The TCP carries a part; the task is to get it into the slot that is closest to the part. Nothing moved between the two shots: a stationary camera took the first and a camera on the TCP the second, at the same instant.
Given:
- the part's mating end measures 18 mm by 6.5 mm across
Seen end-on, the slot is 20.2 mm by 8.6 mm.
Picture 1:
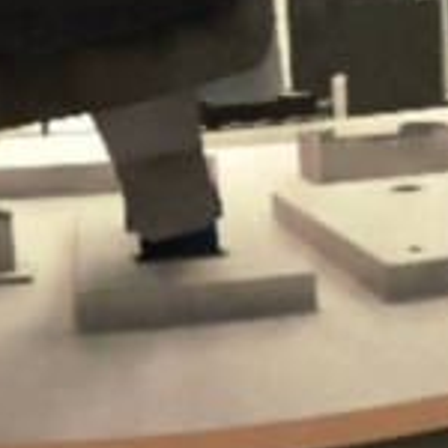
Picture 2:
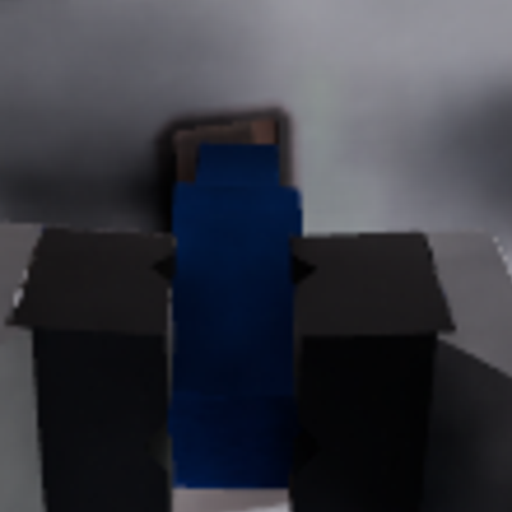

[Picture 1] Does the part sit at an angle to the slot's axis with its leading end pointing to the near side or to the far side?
far side
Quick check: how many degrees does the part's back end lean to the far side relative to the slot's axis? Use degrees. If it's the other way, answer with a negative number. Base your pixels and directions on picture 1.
-11
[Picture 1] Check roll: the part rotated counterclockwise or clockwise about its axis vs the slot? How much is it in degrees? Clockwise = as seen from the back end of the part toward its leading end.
3° clockwise
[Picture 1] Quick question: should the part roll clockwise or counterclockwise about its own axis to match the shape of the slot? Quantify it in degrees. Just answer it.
3° counterclockwise
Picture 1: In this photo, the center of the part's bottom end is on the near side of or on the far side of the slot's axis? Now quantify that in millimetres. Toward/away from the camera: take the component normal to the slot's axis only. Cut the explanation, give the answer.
0 mm
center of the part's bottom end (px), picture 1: [179, 250]
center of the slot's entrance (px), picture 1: [180, 255]
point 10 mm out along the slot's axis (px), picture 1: [177, 213]
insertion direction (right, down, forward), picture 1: [0.05, 1.00, -0.01]
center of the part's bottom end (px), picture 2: [237, 231]
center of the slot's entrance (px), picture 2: [231, 222]
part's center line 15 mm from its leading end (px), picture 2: [237, 342]
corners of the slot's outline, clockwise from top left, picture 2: [173, 131], [278, 118], [284, 300], [189, 314]
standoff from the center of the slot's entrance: 1 mm
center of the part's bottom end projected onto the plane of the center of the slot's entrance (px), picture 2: [234, 222]
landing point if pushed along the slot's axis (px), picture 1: [180, 255]
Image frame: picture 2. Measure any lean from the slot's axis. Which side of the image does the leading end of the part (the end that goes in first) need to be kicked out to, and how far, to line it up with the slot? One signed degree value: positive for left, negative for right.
10°
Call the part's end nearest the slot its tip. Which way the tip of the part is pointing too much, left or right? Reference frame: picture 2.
It points too much to the right.
